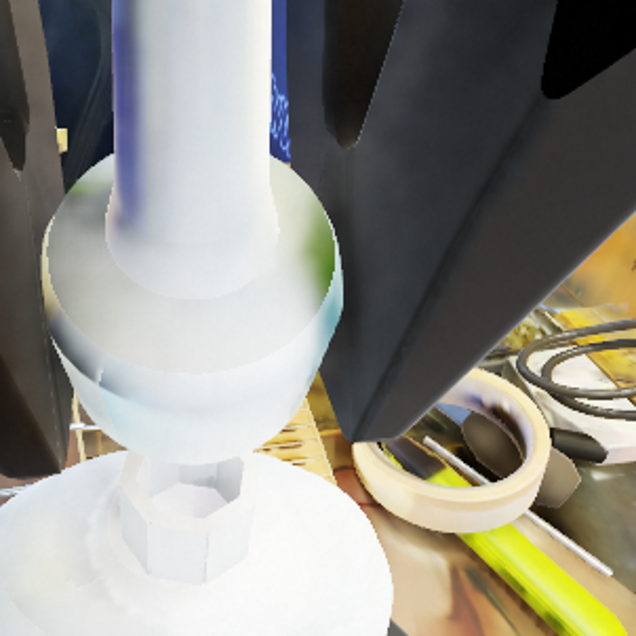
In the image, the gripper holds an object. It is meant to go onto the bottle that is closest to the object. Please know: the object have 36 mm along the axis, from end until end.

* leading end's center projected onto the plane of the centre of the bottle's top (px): (187, 495)
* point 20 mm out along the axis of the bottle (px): (198, 282)
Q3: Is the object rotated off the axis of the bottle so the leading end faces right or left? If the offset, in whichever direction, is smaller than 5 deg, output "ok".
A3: ok
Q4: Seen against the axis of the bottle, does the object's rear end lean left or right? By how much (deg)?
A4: left, 1 deg
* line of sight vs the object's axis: 26 deg
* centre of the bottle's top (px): (190, 471)
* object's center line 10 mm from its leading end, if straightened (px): (197, 208)
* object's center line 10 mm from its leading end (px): (192, 258)
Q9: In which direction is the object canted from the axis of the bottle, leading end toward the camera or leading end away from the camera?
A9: away
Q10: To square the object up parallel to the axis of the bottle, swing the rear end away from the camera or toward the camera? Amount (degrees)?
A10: away, 23 deg
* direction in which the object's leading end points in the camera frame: [-0.04, 0.47, 0.88]
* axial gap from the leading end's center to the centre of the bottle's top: 16.8 mm
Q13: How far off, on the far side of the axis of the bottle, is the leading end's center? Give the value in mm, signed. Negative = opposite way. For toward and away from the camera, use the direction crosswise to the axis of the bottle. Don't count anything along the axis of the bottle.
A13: -2.4
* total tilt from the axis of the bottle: 23 deg
